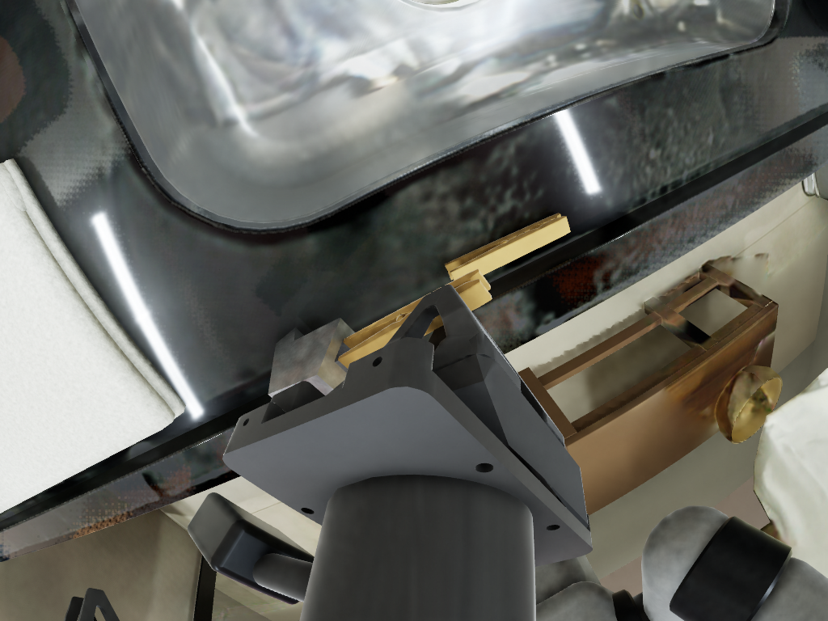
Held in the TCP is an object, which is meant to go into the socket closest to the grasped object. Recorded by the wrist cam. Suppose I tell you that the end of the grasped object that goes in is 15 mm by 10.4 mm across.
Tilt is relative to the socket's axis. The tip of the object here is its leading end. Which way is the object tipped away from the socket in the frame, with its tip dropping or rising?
dropping

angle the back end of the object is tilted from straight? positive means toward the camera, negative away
-4°
